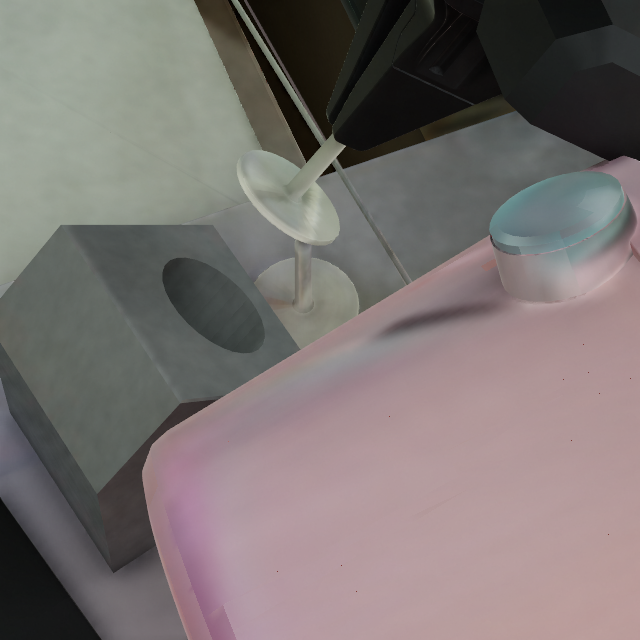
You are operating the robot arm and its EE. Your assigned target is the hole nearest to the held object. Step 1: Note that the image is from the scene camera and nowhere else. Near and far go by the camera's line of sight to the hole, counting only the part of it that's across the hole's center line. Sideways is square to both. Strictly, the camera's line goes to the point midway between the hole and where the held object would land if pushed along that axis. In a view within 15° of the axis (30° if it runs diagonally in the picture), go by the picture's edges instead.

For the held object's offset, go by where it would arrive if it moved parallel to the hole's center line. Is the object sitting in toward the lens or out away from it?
out
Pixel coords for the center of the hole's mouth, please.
(214, 304)
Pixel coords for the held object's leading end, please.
(286, 200)
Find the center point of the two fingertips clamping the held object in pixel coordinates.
(346, 137)
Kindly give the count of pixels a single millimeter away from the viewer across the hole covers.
1.7
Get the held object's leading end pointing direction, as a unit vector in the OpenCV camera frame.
[-0.60, 0.65, 0.46]
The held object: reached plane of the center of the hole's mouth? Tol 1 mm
No
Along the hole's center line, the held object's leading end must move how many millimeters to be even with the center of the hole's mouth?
34 mm
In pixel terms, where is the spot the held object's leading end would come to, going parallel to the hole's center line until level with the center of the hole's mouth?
(215, 279)
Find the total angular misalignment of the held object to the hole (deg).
0
